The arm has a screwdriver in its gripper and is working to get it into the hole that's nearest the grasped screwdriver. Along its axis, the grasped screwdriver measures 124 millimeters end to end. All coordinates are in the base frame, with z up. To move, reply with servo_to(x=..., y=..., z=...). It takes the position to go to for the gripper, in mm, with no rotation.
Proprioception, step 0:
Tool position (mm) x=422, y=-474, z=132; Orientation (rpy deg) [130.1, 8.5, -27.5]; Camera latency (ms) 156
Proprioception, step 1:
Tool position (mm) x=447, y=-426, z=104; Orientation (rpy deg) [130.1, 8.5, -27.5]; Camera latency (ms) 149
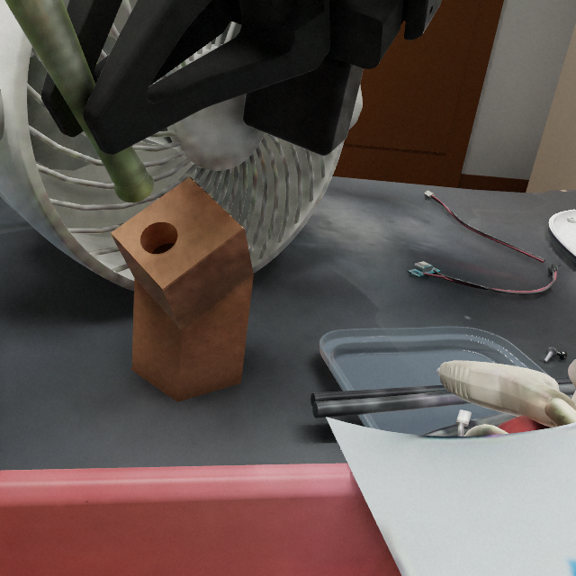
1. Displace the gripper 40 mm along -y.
servo_to(x=447, y=-466, z=104)
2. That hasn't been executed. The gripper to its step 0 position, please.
servo_to(x=422, y=-474, z=132)
